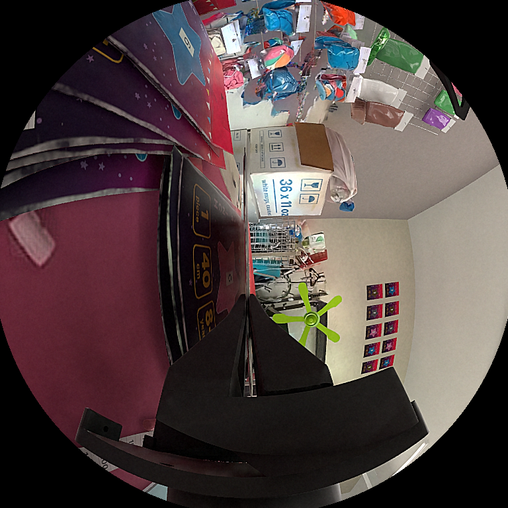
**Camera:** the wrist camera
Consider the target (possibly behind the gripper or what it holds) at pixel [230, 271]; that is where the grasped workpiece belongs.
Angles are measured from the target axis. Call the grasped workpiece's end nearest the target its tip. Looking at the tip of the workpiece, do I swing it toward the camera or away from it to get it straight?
Away

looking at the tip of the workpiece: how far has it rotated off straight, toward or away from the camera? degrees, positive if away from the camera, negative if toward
-8°
